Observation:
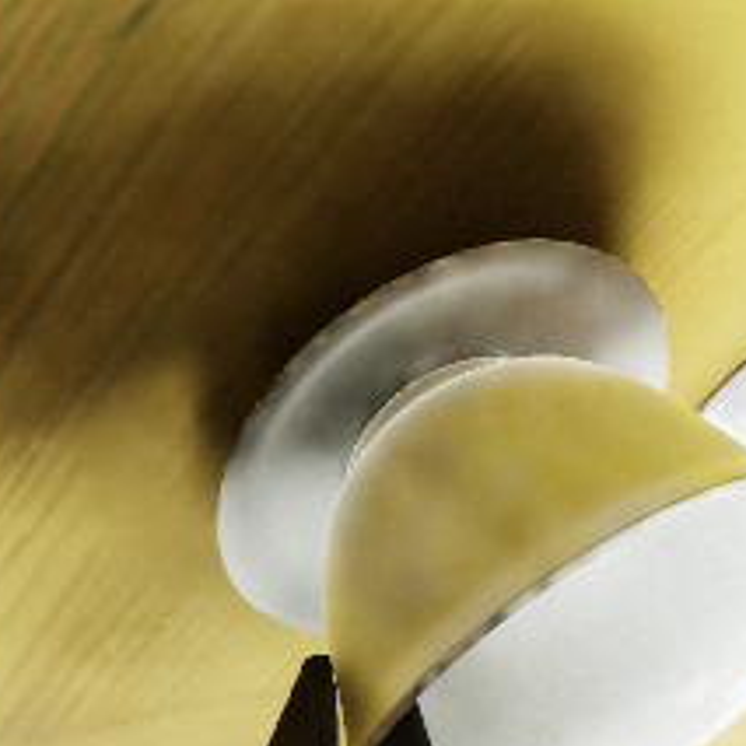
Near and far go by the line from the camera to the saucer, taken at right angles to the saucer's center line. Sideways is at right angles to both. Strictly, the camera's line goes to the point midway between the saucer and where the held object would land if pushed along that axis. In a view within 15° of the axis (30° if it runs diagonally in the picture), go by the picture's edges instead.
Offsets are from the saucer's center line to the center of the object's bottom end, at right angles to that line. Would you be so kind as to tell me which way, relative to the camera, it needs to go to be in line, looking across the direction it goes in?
Away from the camera
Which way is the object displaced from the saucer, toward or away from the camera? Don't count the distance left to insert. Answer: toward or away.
toward
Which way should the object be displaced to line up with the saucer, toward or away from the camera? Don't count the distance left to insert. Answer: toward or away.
away
